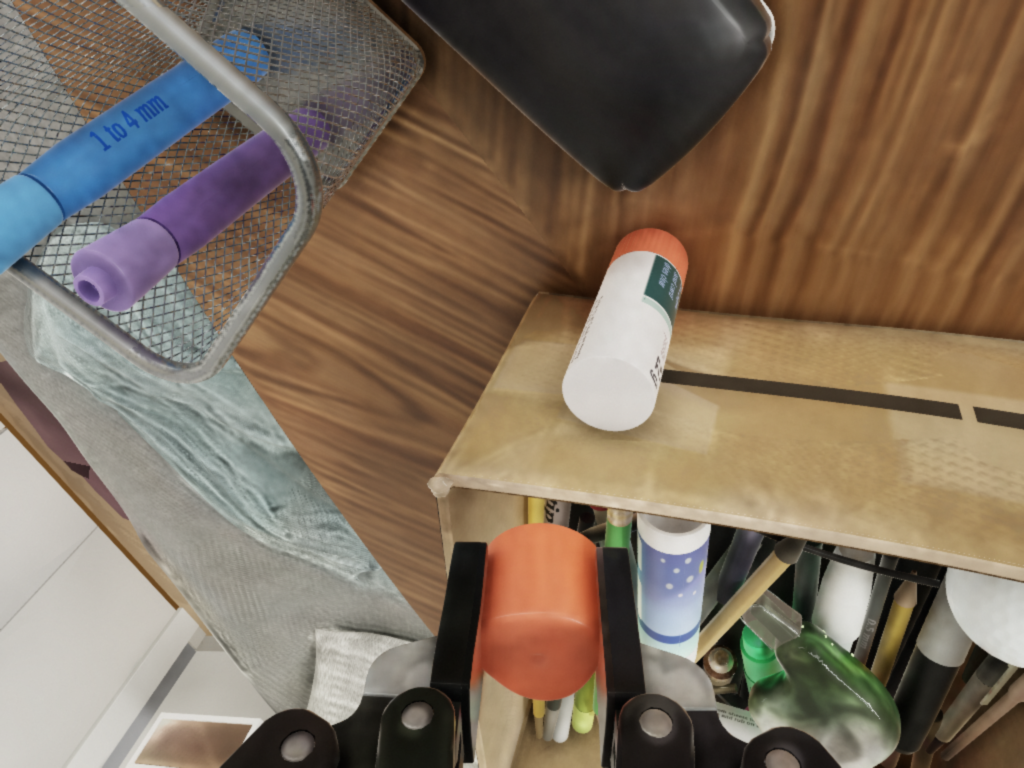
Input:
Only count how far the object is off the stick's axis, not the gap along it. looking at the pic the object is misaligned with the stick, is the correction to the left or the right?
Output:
to the right
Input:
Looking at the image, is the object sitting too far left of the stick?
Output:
Yes
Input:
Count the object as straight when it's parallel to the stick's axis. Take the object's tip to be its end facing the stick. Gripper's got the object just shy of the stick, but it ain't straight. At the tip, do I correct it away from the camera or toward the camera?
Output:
Toward
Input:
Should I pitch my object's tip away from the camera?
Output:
No.
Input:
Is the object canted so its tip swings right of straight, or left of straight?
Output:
Left
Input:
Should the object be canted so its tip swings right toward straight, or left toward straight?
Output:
Right
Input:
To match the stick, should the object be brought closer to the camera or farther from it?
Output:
Closer
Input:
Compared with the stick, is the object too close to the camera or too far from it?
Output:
Too far
